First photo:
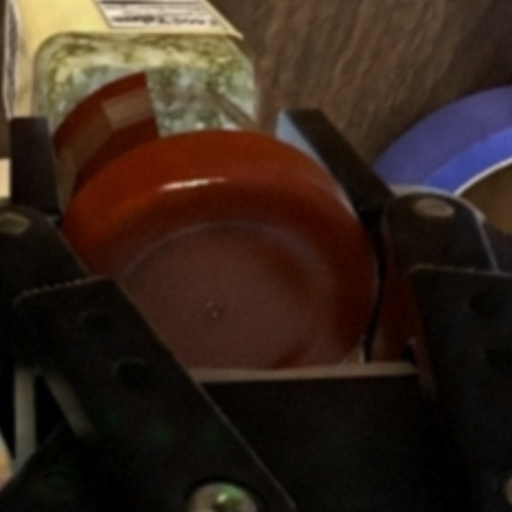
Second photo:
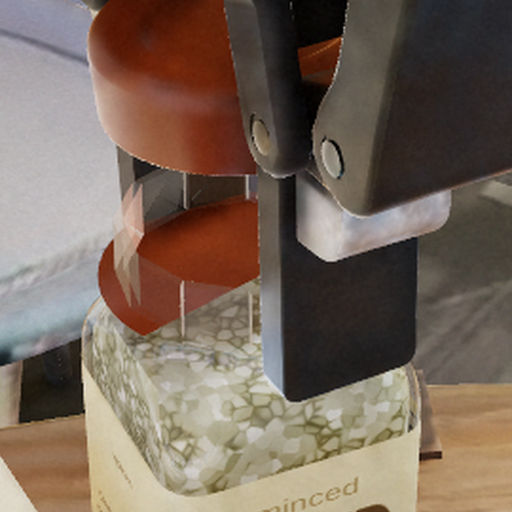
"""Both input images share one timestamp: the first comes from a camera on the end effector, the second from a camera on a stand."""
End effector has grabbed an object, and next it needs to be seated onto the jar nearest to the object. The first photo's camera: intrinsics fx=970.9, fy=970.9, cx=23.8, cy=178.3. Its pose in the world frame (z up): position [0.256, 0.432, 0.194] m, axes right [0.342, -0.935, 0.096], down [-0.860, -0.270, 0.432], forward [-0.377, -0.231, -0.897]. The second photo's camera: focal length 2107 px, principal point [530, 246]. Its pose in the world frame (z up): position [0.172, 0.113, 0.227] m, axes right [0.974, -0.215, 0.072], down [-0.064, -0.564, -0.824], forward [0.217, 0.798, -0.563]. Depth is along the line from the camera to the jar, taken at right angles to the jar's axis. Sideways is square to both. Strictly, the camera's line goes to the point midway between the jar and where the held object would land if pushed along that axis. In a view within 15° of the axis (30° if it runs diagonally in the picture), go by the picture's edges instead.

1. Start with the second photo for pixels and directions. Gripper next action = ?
Tilt the object's rear end 6° right, pivoting on its leading end. Move the object 1.4 mm left and 1.7 mm towards the camera. Then push it straight on.
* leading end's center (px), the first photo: [199, 261]
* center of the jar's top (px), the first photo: [172, 210]
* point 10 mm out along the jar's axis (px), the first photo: [187, 240]
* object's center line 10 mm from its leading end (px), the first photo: [213, 304]
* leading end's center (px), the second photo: [257, 93]
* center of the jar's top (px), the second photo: [248, 217]
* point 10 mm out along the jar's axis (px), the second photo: [247, 159]
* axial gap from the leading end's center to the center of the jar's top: 19.9 mm
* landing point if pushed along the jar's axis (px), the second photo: [257, 210]
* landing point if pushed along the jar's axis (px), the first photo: [168, 200]
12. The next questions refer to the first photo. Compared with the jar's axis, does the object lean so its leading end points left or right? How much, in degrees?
right, 5°
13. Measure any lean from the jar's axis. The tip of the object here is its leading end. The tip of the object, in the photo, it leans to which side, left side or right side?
right
